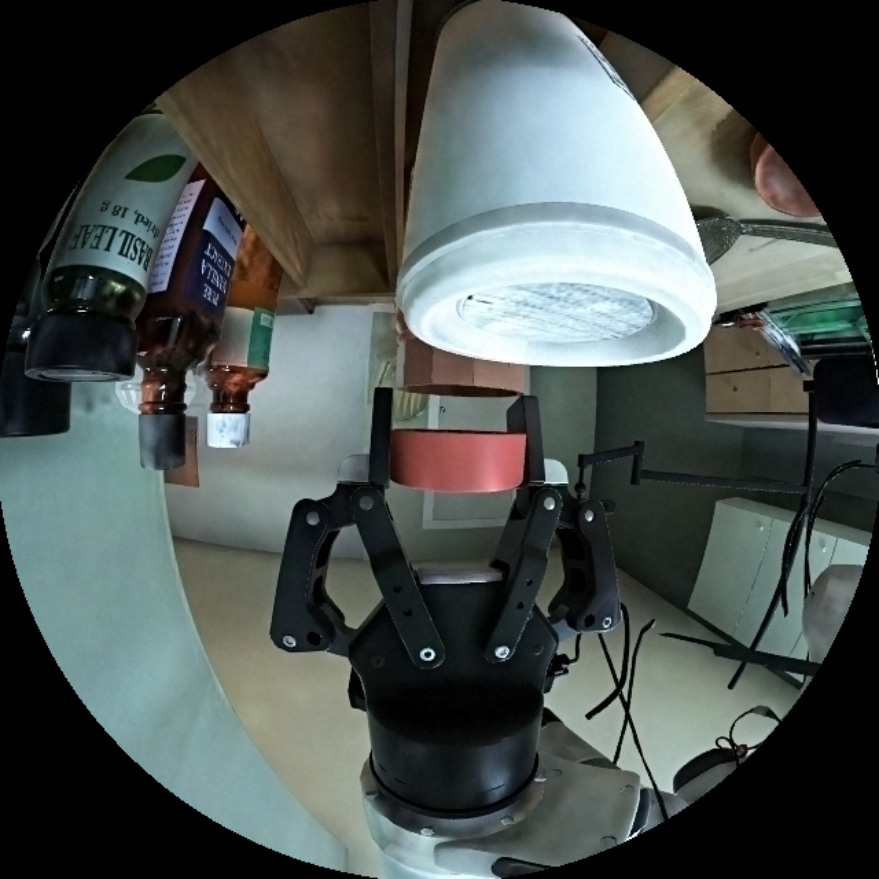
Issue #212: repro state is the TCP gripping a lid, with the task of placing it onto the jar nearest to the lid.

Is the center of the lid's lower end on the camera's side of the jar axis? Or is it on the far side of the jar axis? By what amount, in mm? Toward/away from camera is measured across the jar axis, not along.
Hard to tell from this view: somewhere between 12.0 mm to the camera's side and 12.0 mm to the far side. A closer look or another angle would help.
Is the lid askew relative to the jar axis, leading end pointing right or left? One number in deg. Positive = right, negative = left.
-1
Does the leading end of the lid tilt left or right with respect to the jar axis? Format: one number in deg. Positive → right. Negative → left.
-1
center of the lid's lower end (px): (456, 430)
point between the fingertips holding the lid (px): (455, 391)
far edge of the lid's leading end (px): (456, 429)
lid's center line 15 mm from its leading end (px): (455, 467)
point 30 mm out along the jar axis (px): (456, 468)
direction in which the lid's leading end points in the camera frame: [0.03, -1.00, -0.05]
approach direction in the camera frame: [0.04, -1.00, -0.07]
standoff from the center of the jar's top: 15.5 mm
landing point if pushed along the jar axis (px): (458, 392)
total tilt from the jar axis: 1 degree
